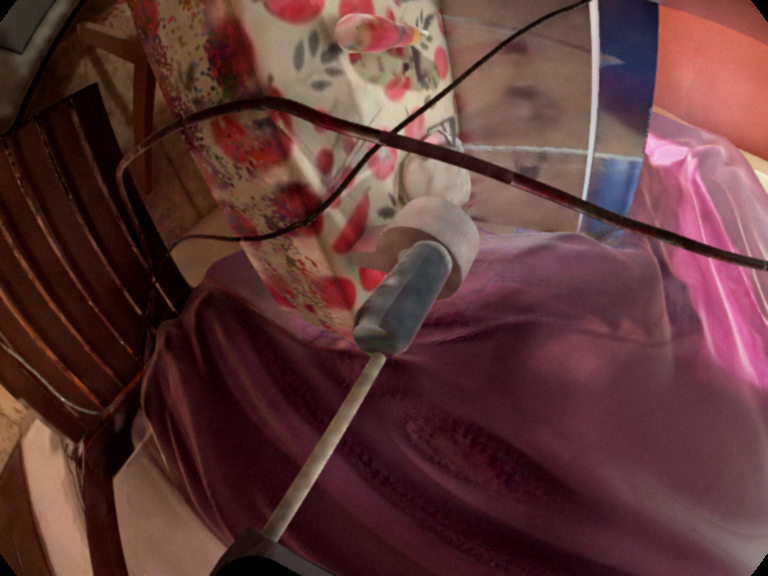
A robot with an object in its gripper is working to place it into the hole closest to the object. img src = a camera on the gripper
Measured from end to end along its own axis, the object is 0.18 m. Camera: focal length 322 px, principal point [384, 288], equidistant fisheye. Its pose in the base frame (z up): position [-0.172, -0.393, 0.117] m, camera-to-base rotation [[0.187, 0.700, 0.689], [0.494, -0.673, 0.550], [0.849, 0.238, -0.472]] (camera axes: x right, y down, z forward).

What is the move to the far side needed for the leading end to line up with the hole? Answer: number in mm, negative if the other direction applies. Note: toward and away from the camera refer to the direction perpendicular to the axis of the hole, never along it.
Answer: +18.3
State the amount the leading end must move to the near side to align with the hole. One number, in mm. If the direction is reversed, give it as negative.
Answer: -18.3
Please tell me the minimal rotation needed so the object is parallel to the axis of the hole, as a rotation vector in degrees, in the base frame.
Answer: [7, 0, 12]
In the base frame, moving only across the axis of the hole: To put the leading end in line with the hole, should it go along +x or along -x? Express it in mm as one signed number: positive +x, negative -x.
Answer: +13.6
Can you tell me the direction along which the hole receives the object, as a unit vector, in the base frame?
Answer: [0.00, 1.00, 0.00]
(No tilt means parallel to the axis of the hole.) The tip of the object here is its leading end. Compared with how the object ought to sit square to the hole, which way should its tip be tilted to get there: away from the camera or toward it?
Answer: Toward it
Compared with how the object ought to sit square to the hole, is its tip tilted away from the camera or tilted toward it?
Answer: Away from the camera
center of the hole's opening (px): [416, 265]
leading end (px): [432, 257]
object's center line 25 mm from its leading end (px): [415, 284]
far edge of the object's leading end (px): [424, 269]
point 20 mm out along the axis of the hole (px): [399, 291]
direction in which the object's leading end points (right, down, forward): [0.41, -0.54, 0.73]
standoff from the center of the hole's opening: 5.0 mm
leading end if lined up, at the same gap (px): [412, 271]
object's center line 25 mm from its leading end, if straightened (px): [409, 292]
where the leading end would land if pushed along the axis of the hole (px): [436, 250]
